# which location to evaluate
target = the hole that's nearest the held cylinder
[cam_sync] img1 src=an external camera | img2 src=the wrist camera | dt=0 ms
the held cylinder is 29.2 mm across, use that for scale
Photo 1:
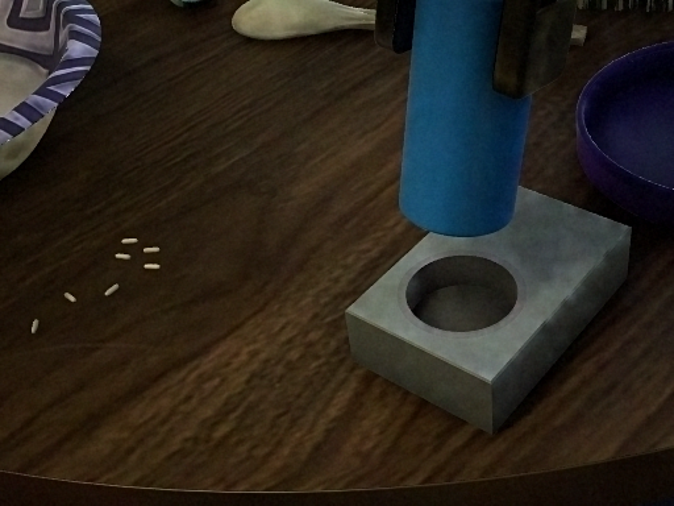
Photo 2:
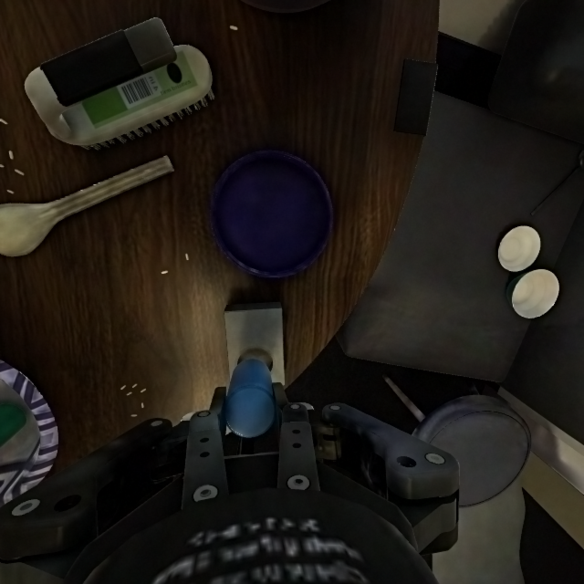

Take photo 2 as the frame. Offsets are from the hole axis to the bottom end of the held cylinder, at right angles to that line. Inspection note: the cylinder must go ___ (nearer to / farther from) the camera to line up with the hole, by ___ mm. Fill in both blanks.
Farther from, 2 mm
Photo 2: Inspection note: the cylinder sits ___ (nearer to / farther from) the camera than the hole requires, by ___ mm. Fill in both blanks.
Nearer to, 2 mm
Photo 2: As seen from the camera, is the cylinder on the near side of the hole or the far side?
near
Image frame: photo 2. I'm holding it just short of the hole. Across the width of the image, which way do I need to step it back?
To the right.
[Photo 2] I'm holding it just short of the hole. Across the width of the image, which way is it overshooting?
To the left.
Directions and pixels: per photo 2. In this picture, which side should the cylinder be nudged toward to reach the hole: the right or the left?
It should be nudged toward the right.
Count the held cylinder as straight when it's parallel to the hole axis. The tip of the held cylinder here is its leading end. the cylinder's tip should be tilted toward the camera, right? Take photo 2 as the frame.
yes
